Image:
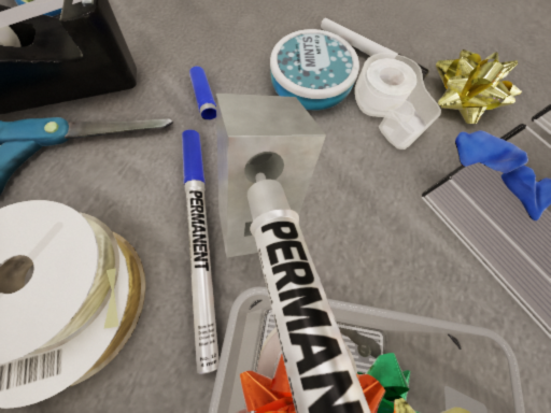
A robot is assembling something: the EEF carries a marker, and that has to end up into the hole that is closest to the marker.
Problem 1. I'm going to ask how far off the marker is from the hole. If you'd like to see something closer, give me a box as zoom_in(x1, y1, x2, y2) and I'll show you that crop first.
zoom_in(180, 120, 320, 260)
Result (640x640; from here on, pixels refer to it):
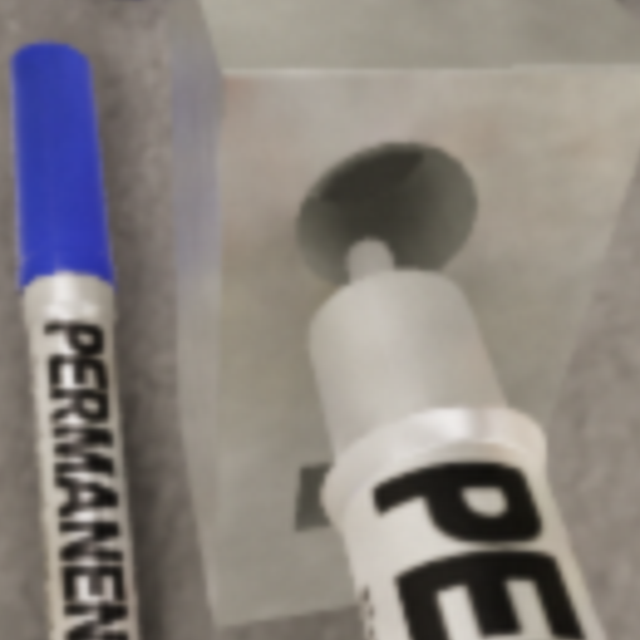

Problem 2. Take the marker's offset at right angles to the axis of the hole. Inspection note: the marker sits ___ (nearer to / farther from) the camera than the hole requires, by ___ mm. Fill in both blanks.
Nearer to, 1 mm

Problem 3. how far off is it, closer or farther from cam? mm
closer, 1 mm

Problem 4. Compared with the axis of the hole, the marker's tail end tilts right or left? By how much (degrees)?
left, 2 degrees

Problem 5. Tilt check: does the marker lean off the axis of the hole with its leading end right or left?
right

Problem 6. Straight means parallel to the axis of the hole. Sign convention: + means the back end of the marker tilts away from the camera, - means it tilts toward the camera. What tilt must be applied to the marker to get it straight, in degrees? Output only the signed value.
-3

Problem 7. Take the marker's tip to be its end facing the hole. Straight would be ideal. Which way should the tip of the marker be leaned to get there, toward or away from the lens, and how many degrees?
Away from the lens, 3°

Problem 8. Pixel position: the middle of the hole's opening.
(388, 222)

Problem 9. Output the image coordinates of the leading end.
(364, 246)

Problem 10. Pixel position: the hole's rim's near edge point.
(361, 149)

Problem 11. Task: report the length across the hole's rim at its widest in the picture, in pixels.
186 px

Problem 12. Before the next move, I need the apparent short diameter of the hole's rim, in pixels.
143 px

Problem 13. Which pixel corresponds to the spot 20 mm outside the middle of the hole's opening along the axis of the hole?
(465, 413)

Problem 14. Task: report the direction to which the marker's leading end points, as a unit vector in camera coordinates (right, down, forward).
[-0.25, -0.76, 0.60]

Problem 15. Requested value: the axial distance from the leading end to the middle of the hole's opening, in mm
3 mm

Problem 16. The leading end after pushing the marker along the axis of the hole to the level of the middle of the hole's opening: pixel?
(355, 222)
